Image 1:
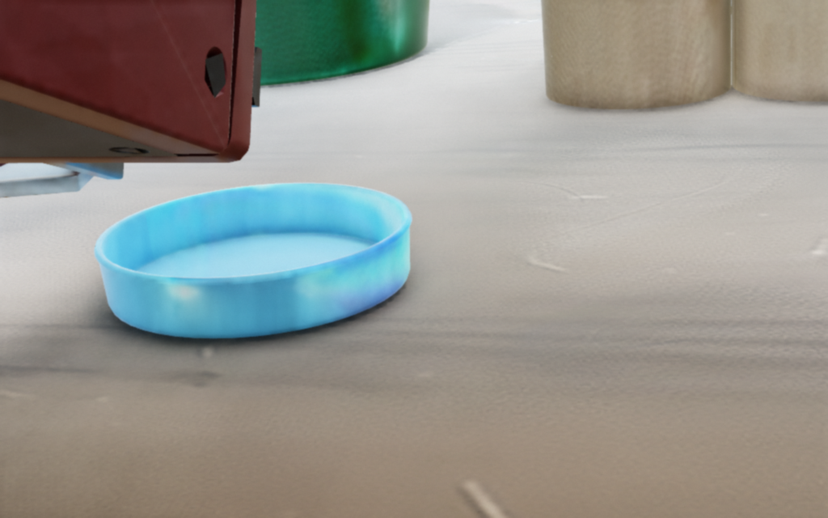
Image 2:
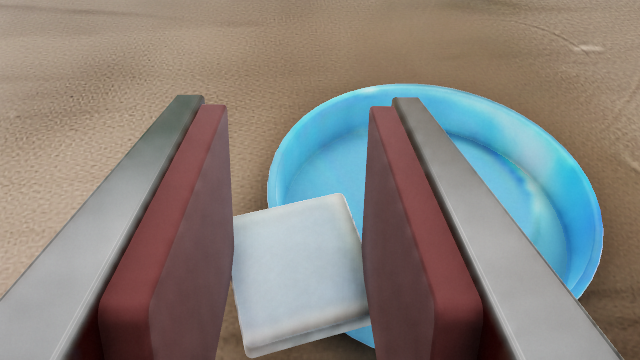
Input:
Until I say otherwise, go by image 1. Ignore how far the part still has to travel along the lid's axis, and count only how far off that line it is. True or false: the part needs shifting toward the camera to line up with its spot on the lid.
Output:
False

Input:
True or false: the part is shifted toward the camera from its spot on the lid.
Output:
True

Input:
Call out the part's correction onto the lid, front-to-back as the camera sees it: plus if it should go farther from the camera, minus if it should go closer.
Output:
+16.2 mm

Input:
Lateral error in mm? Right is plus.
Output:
-39.9 mm
